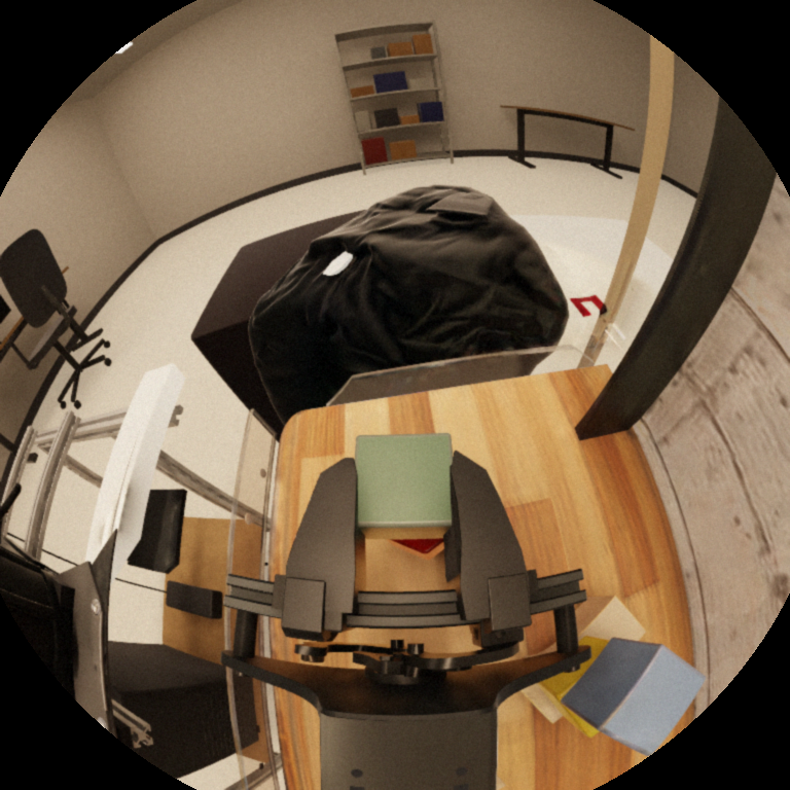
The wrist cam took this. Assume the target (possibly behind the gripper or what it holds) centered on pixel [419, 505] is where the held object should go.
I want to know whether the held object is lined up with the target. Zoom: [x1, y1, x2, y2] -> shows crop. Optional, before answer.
[310, 430, 490, 610]
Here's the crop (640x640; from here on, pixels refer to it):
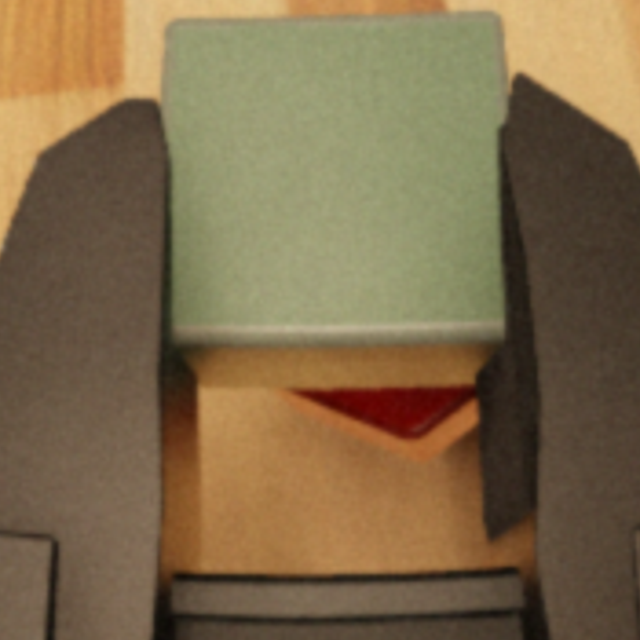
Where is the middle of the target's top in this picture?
[391, 268]
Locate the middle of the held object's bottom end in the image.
[338, 254]
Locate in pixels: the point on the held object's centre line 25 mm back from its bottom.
[330, 181]
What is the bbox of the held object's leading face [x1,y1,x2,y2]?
[192, 122, 487, 389]
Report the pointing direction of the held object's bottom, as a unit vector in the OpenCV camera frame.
[0.06, 0.56, 0.82]
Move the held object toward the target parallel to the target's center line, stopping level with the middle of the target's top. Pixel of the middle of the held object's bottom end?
[358, 299]
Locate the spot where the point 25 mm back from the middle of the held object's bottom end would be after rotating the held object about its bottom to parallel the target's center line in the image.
[302, 171]
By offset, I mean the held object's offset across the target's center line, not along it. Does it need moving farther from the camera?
Yes.
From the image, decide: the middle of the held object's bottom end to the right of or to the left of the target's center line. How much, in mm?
left, 5 mm
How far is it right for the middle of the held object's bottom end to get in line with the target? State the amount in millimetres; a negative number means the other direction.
5
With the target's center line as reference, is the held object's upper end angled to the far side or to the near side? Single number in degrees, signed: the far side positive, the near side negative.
-4
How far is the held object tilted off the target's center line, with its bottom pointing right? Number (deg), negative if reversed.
-4
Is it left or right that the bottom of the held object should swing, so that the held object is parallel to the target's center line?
right
